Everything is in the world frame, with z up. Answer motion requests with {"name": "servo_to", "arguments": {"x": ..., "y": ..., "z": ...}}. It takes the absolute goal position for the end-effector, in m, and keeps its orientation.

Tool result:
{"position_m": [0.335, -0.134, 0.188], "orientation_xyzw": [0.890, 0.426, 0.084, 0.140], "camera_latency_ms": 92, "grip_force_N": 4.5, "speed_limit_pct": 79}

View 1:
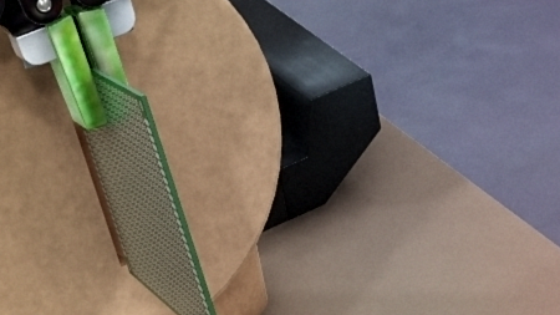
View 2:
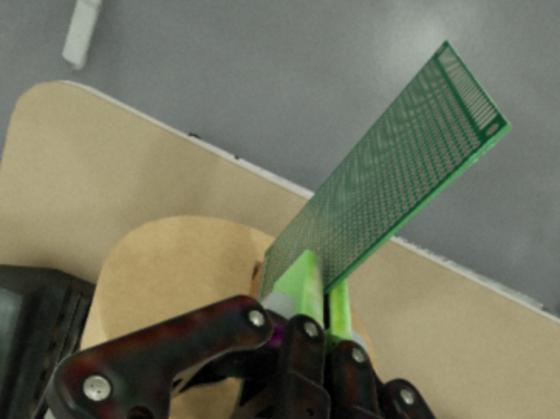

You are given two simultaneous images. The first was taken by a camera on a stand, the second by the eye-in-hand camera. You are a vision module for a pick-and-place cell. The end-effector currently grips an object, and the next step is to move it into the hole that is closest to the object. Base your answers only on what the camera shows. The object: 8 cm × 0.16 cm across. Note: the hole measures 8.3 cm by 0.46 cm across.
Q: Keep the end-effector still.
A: {"name": "servo_to", "arguments": {"x": 0.335, "y": -0.134, "z": 0.188}}
